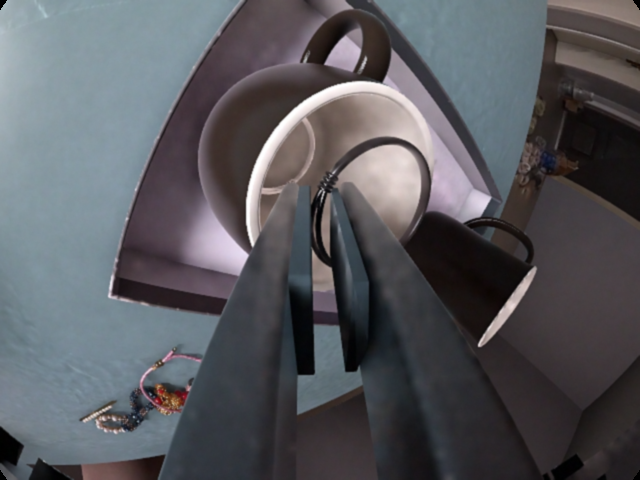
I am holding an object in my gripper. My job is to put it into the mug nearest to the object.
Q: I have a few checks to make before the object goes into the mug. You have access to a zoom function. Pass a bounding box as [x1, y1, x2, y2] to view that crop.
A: [190, 0, 530, 340]
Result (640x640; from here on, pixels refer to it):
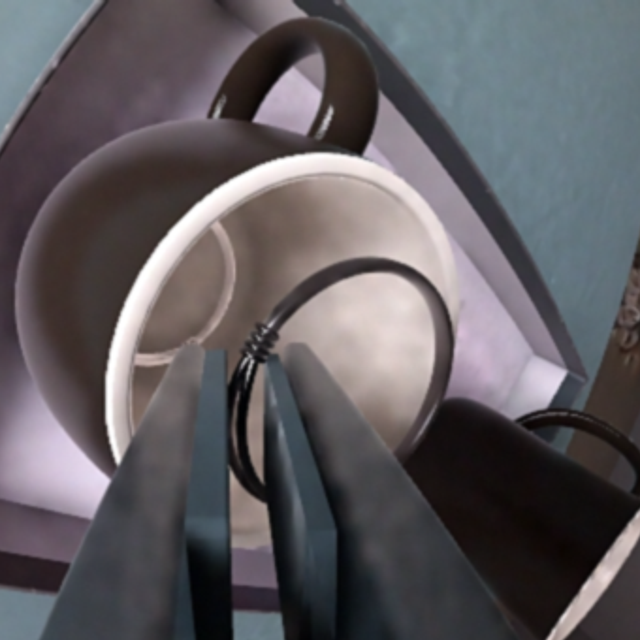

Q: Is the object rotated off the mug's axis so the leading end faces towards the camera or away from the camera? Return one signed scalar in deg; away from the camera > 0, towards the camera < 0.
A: 1

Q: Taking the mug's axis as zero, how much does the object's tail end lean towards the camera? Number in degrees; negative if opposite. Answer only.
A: 1

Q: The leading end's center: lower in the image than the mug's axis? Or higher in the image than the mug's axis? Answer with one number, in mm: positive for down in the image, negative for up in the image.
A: 0

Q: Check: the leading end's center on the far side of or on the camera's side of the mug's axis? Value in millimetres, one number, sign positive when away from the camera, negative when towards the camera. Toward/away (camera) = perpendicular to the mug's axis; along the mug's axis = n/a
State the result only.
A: 3

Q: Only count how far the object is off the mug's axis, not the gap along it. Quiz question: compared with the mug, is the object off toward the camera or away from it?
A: Away from it

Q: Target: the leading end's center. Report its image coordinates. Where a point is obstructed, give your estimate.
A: (342, 393)

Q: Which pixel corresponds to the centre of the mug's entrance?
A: (321, 376)

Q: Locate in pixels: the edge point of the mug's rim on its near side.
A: (165, 279)

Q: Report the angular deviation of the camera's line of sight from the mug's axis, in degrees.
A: 46

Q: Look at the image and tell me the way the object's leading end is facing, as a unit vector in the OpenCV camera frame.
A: [-0.48, -0.49, 0.72]

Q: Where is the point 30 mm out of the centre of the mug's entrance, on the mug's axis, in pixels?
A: (460, 471)

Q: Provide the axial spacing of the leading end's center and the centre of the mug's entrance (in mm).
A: 3

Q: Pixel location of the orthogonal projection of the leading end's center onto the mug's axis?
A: (332, 384)
